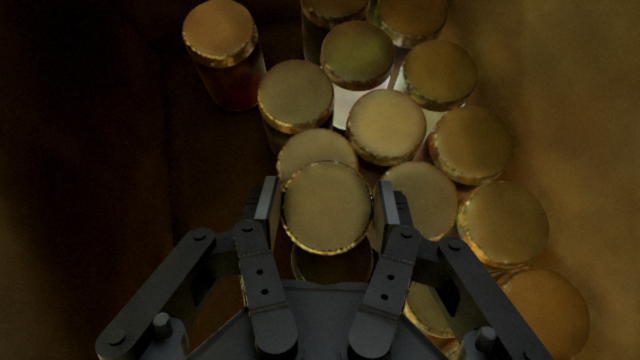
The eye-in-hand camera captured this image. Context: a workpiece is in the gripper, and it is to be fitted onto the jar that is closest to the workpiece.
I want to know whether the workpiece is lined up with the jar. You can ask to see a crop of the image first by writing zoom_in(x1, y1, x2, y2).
zoom_in(180, 60, 460, 340)
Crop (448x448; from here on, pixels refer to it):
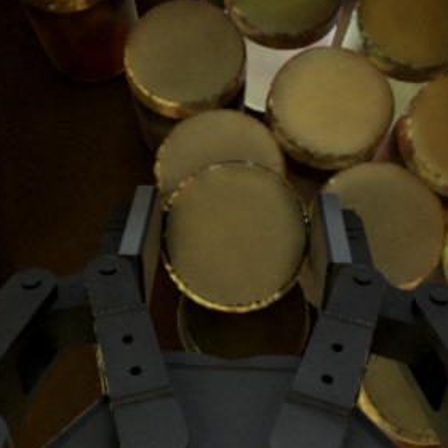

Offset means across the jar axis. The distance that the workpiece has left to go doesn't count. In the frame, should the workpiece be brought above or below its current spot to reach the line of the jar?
Below

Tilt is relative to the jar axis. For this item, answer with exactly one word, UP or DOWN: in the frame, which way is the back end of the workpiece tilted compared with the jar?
DOWN

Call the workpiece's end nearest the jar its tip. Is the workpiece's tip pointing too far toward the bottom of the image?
No

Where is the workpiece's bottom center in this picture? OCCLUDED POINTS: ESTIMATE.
[235, 236]

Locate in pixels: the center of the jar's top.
[245, 308]

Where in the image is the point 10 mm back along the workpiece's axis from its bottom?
[235, 233]

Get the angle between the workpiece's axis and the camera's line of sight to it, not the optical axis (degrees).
5 degrees

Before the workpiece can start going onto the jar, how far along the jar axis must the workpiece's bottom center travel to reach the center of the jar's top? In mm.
Unclear from nearly end-on: probably 8 to 31 mm. A side view would settle it.

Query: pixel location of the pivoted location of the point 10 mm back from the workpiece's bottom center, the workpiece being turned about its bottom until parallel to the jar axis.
[235, 229]

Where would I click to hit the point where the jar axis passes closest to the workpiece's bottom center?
[246, 302]

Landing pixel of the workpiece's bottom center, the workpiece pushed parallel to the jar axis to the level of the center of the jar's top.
[234, 246]
